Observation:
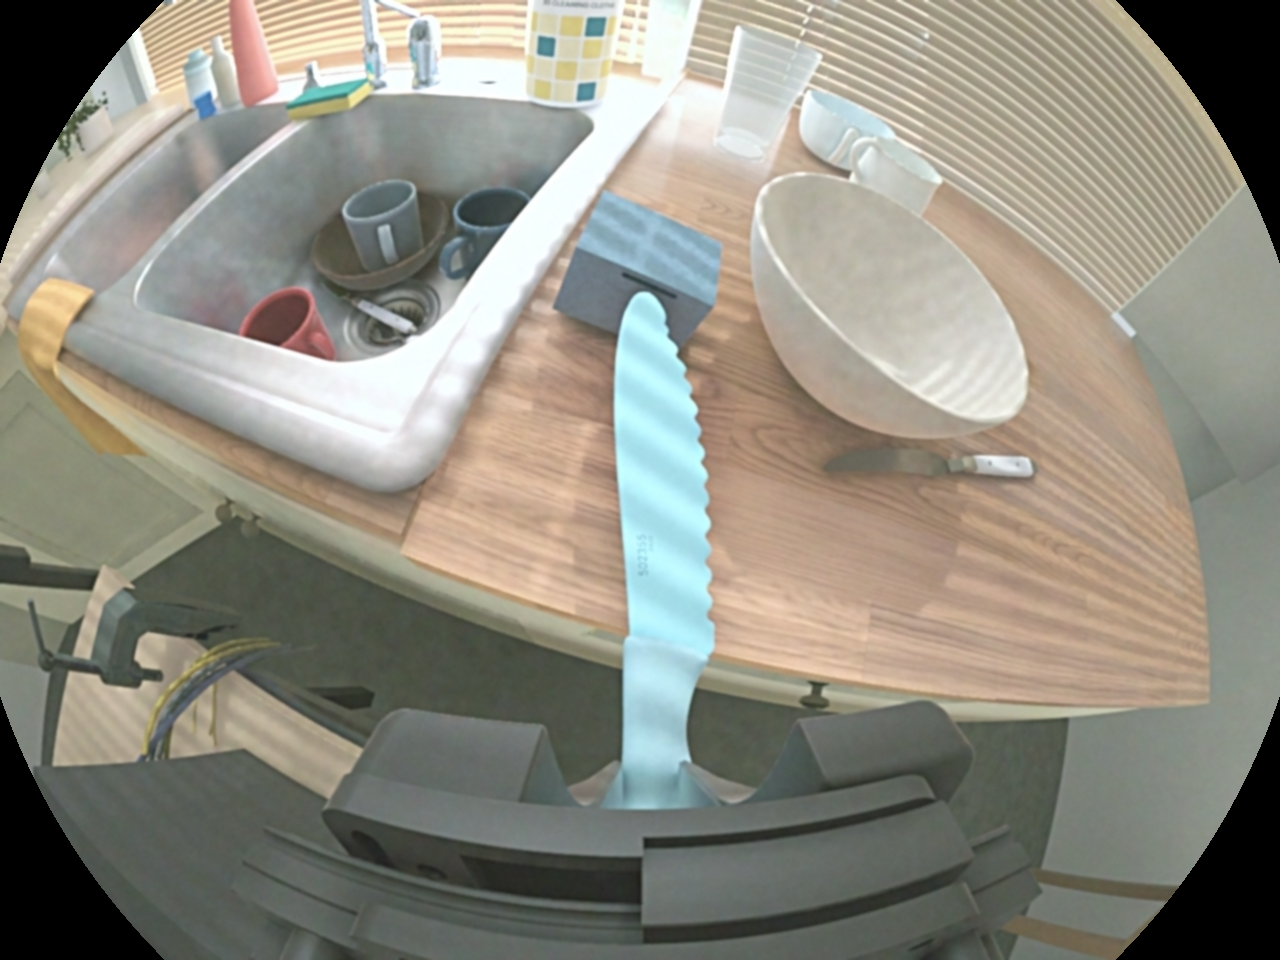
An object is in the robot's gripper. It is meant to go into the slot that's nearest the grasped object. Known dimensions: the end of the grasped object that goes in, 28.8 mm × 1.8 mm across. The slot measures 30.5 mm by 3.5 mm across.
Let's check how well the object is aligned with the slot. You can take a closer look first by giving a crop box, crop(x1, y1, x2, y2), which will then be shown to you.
crop(470, 240, 760, 530)
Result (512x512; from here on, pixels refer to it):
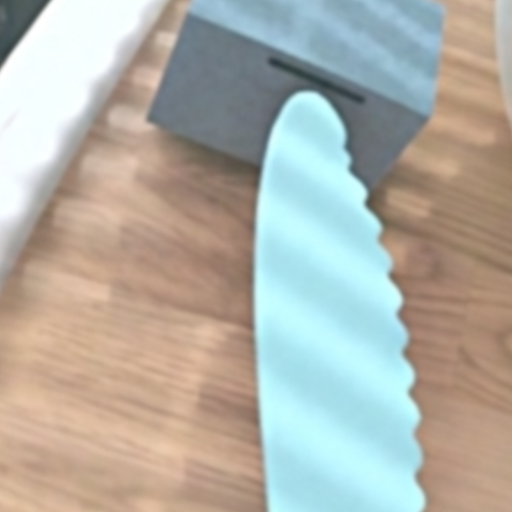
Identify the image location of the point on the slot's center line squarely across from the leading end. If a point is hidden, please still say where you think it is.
(313, 93)
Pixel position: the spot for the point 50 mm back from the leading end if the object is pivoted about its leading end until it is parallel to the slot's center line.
(275, 229)
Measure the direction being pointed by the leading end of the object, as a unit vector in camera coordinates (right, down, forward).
[-0.02, -0.93, 0.36]
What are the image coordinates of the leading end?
(311, 93)
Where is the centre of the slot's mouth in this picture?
(317, 80)
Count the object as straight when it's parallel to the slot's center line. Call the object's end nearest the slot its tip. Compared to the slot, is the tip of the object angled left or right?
Left.
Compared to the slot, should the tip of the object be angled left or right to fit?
Right.
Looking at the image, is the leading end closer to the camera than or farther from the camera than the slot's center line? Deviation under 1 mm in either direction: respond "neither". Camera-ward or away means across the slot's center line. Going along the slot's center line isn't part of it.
neither
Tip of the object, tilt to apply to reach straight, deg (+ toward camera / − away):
-2°
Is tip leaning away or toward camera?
toward
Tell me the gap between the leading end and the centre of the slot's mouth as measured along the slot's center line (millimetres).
5.8 mm
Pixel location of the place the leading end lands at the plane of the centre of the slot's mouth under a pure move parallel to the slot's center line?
(315, 80)
